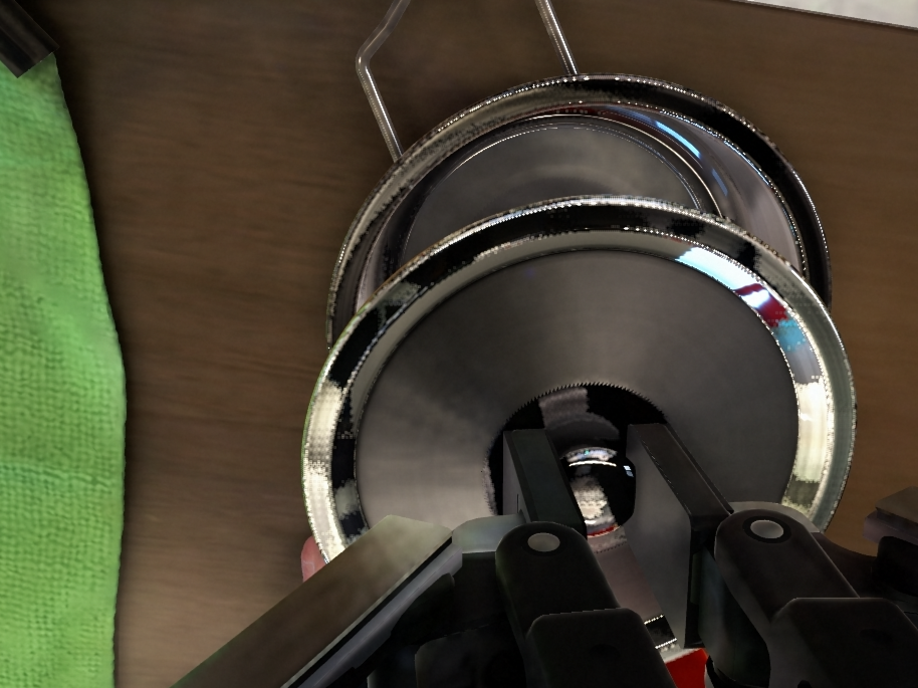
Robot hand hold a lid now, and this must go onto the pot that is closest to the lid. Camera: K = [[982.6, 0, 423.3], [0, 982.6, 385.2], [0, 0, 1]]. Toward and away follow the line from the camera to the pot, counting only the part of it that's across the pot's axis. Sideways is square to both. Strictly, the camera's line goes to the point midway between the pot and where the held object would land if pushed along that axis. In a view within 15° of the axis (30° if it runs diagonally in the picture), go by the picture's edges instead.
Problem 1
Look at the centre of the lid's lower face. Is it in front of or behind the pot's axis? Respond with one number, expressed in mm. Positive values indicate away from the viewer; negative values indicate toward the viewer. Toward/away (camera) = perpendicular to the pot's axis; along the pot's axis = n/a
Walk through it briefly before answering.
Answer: Leading end at (577, 461), pot at (580, 336)
Gap along the axis ≈ 25.0 mm
Pushed straight on, it lands at (554, 398)
Its miss has a component of 47.3 px away from the viewer
Scale that way ≈ 4.44 px/mm
Offset = 47.3 / 4.44 = 10.7 mm
So: 10.7
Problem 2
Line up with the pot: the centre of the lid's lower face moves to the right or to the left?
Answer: Right
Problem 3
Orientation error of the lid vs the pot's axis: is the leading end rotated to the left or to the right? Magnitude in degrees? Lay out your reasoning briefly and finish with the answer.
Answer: Leading end at (577, 461)
10 mm back along its center line: (589, 490)
If it were straight, that would be at (588, 491)
The difference has a component of 1.1 px to the right
At about 5.88 px/mm, that's 1.1 / 5.88 = 0.2 mm
Its tail end leans asin(0.2 / 10) = 1° that way, so its leading end points to the left
So: 1 degree left
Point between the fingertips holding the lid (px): (583, 476)
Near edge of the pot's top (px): (485, 97)
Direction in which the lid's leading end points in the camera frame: [-0.06, -0.43, 0.90]
